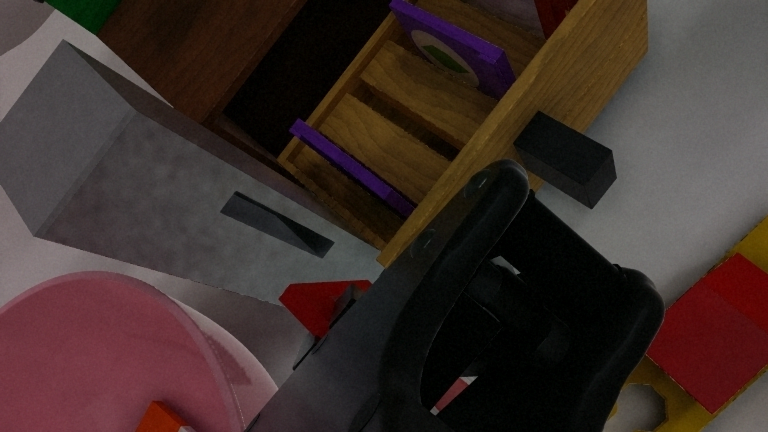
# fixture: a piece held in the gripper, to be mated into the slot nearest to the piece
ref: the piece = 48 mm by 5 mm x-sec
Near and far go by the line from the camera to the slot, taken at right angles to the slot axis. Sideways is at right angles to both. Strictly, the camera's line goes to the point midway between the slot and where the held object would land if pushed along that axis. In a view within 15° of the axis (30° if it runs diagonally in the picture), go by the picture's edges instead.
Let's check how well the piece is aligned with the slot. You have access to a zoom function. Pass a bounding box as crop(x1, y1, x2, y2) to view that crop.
crop(130, 52, 510, 432)
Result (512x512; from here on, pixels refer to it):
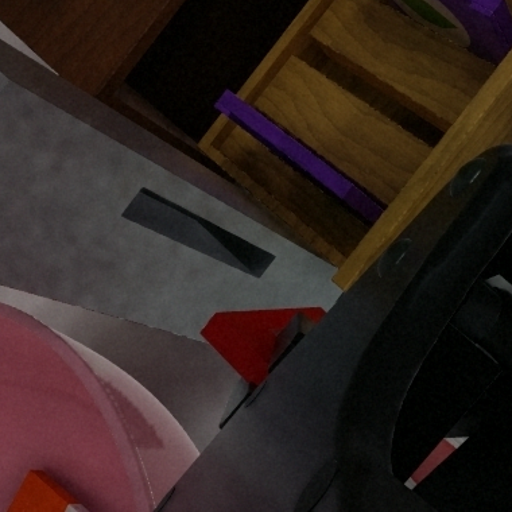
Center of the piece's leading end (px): (268,317)
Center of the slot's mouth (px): (208,238)
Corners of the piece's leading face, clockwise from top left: (215,311), (320,305), (307,322), (198,333)
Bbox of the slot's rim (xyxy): [120, 186, 276, 278]
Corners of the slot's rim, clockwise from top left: (142,186), (276,256), (259,278), (120,216)
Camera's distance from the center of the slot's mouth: 16.3 cm
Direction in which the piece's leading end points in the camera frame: [-0.71, -0.62, 0.32]
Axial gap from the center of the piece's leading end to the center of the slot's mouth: 22.4 mm
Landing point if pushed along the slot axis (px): (203,255)

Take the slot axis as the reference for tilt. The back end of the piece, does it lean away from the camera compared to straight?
Yes

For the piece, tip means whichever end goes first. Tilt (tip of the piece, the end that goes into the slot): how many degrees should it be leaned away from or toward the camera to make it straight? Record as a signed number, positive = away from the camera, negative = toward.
13°

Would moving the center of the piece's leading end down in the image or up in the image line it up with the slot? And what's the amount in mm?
Up, 3.2 mm

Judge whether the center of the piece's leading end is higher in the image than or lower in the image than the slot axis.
Lower

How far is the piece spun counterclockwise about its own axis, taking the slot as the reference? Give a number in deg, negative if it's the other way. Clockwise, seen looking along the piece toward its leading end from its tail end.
7

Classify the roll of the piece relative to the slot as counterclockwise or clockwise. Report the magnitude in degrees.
Counterclockwise, 7°

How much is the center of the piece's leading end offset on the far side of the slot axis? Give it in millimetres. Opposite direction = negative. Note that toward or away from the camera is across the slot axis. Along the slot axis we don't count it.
2.7

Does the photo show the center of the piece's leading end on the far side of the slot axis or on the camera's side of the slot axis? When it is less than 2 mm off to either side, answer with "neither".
Far side
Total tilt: 13°
